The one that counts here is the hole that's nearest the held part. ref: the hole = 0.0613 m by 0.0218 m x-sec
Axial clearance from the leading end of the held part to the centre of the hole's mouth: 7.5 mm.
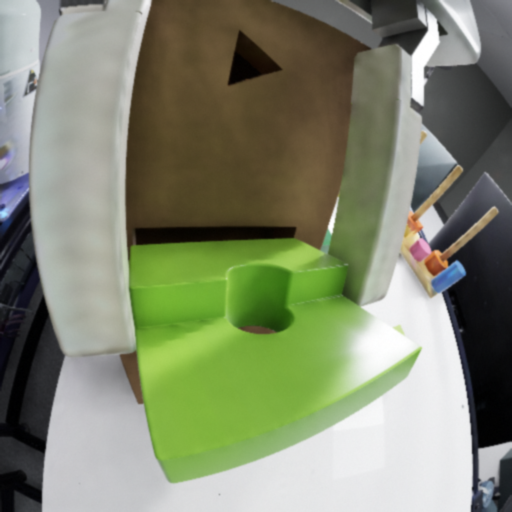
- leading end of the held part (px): (219, 268)
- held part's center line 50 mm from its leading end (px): (306, 364)
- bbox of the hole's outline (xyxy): [132, 226, 296, 282]
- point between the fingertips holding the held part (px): (252, 317)
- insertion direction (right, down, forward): [-0.37, -0.53, 0.76]
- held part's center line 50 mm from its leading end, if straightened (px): (284, 399)
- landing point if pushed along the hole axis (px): (214, 256)
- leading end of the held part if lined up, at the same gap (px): (224, 264)

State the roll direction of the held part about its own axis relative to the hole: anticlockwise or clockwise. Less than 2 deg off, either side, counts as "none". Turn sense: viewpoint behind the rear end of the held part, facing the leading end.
none

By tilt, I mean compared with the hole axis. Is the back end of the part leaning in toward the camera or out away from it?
toward

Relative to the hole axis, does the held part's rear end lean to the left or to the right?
right

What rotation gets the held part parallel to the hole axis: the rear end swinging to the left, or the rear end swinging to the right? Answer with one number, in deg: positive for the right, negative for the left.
-8
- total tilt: 13 deg
